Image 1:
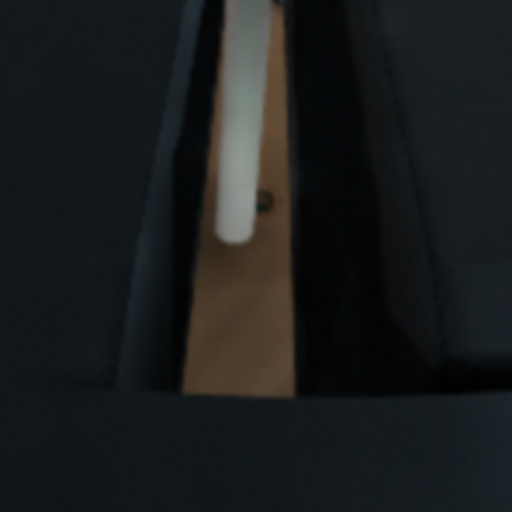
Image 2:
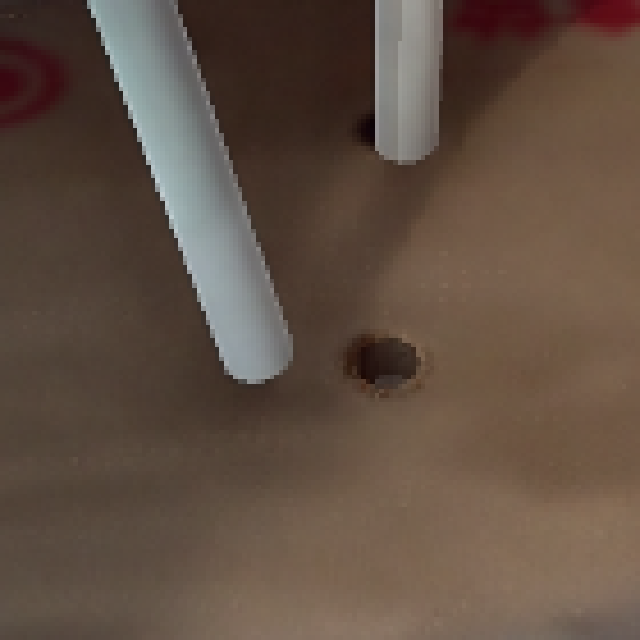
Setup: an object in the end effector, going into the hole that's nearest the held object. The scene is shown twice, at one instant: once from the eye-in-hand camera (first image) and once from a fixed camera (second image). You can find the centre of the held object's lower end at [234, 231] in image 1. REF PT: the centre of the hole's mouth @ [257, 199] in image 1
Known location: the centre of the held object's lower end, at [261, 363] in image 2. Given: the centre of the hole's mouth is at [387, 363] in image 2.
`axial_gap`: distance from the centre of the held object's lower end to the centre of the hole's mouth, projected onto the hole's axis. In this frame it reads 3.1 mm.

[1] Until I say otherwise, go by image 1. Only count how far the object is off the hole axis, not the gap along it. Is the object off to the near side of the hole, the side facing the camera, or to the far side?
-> near
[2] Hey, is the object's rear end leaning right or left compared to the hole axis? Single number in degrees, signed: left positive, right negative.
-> 5
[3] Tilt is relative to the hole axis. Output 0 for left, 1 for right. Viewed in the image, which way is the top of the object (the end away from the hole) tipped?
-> 0
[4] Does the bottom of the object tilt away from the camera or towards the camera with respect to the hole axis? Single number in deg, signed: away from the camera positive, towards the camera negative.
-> 6
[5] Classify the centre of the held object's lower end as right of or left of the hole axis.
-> Left
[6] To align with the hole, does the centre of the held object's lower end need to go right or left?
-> Right
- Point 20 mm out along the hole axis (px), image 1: [283, 111]
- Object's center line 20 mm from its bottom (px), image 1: [239, 151]
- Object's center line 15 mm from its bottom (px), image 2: [204, 203]
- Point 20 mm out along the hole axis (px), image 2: [366, 154]
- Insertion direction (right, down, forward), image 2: [0.06, 0.68, 0.73]
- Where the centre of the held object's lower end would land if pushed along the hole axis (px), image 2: [266, 392]
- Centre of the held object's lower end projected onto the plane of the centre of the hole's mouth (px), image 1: [230, 243]
